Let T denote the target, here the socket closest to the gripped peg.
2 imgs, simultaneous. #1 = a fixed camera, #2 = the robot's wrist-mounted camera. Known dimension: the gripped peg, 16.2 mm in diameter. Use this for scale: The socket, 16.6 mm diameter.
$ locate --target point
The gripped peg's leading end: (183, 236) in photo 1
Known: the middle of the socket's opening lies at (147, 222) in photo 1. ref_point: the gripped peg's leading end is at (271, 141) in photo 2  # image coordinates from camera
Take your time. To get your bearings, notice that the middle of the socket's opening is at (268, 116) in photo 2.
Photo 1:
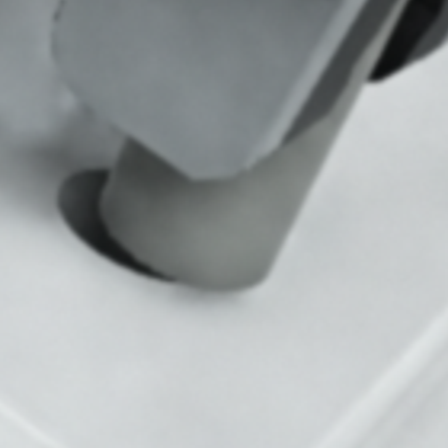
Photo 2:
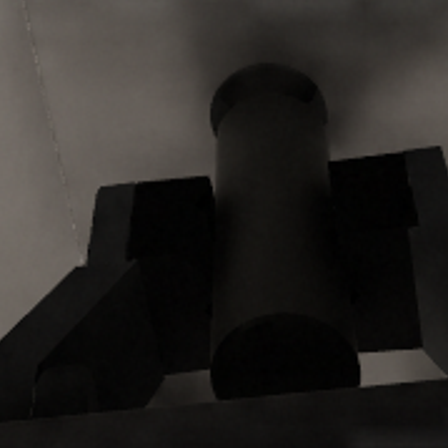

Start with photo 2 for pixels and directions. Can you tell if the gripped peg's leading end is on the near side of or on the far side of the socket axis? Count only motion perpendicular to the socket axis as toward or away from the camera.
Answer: far side
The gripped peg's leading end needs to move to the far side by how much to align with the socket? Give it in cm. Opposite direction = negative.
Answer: -0.36
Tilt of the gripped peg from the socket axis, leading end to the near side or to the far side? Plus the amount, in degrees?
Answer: 0 degrees
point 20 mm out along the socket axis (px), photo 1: (231, 29)
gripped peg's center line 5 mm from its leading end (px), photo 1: (204, 191)
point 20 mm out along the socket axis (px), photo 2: (272, 193)
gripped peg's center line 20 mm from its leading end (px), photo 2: (276, 222)
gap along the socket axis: 0.09 cm
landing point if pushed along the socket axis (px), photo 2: (271, 138)
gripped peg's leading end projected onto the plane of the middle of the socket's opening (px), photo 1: (180, 244)
